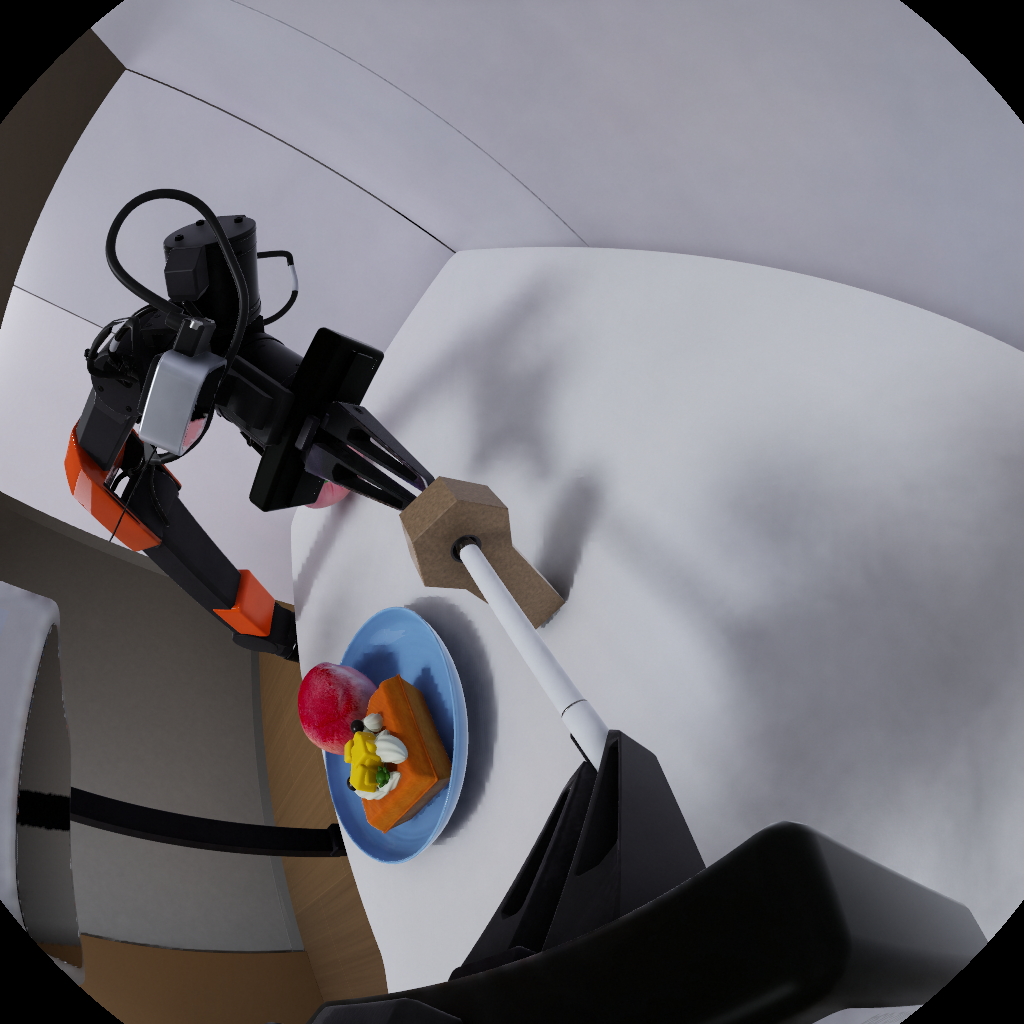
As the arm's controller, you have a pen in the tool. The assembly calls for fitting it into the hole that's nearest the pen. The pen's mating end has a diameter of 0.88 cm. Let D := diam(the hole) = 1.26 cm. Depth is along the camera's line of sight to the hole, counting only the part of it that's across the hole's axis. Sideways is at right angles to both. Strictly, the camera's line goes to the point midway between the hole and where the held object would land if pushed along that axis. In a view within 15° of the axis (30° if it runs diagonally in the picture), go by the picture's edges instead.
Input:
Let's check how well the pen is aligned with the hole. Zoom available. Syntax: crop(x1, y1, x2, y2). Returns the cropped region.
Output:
crop(380, 480, 490, 590)
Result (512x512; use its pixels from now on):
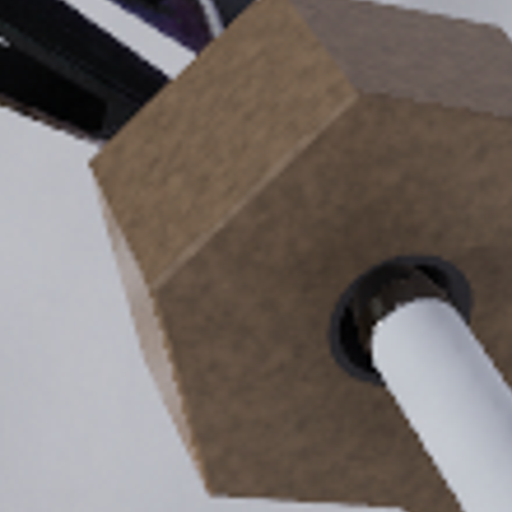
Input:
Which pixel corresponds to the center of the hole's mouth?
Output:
[401, 320]
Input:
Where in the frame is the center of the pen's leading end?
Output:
[381, 284]
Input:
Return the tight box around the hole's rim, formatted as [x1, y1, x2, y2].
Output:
[339, 263, 462, 375]
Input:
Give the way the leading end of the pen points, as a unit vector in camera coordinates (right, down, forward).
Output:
[-0.43, -0.49, 0.75]
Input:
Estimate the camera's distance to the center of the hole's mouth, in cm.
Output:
19.7 cm
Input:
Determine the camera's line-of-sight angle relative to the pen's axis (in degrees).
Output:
40°
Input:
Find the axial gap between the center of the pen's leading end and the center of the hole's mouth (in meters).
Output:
0.003 m
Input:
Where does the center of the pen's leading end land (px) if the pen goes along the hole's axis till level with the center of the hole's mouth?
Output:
[368, 265]
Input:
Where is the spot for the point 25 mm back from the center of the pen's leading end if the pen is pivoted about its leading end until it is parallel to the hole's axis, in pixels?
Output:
[487, 442]
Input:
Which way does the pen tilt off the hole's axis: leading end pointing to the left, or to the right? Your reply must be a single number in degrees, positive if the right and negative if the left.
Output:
1
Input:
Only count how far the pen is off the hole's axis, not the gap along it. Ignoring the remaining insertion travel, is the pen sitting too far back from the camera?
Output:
No.
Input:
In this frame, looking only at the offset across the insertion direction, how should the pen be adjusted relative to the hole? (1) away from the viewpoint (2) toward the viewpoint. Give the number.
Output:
1
